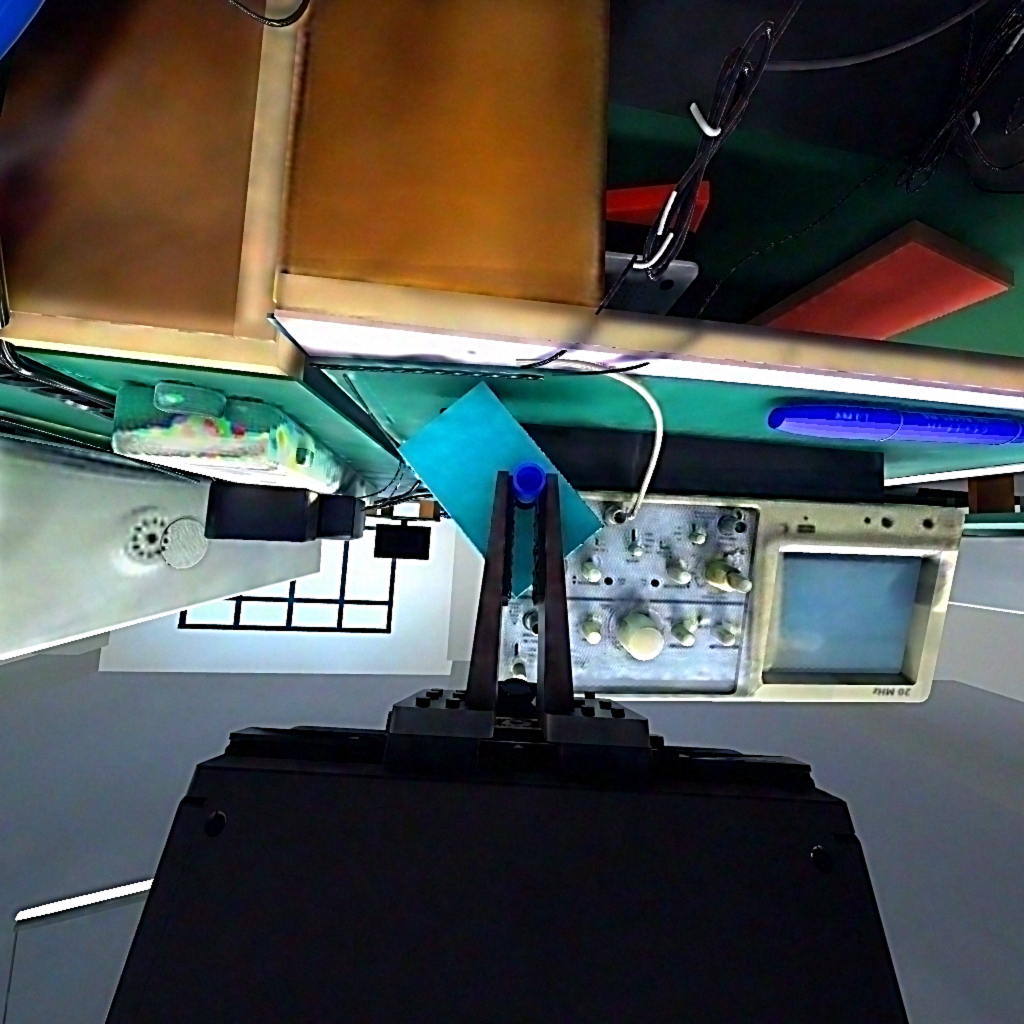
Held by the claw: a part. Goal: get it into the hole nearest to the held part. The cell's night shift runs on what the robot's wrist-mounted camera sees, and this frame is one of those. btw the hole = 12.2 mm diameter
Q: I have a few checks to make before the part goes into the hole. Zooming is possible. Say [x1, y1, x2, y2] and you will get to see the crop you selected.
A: [470, 440, 570, 540]
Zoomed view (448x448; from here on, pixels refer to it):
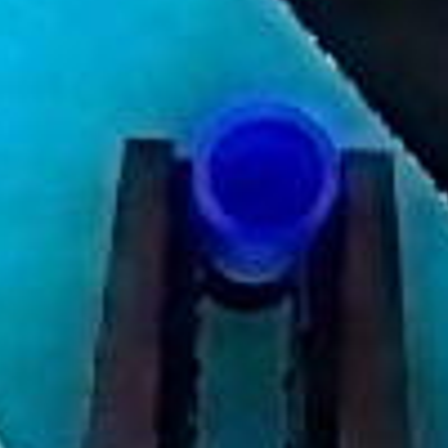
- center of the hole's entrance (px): (247, 254)
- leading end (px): (252, 237)
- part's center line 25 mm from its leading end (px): (265, 176)
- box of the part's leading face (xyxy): [204, 188, 301, 286]
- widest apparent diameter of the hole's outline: 118 px
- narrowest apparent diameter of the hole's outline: 115 px
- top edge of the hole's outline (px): (247, 195)
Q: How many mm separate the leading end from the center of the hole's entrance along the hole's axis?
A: Can't tell exactly when looking along the axis: roughly 11 to 27 mm. A side view would help.
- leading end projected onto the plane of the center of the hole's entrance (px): (247, 255)
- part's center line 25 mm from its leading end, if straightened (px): (263, 198)
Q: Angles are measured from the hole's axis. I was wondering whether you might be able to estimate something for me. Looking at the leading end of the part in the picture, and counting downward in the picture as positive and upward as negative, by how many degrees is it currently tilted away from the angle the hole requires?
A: +4°
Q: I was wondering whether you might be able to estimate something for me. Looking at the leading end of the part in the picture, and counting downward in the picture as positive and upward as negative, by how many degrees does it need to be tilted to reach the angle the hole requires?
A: -4°
